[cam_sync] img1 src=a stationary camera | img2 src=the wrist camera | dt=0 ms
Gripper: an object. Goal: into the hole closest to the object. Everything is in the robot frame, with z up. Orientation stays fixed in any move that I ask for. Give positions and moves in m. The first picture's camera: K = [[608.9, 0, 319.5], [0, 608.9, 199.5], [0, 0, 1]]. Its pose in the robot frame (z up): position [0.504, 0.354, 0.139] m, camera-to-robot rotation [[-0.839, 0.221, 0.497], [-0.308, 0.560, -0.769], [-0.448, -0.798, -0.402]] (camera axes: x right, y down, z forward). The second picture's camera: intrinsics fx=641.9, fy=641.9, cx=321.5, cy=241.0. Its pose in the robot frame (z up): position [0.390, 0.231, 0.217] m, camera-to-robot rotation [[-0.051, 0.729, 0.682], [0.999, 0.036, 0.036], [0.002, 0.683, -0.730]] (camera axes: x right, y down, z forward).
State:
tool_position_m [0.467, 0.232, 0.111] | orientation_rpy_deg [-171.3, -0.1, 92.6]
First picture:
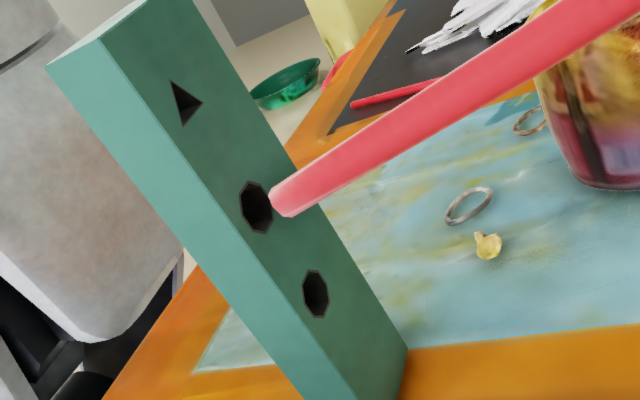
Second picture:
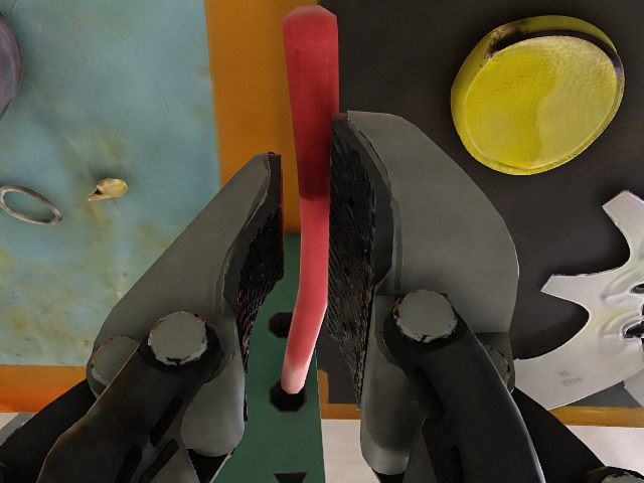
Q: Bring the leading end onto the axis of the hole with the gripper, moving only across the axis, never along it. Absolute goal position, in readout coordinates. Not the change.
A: [0.467, 0.230, 0.111]
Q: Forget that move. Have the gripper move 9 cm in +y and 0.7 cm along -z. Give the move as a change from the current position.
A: [0.000, 0.090, -0.007]
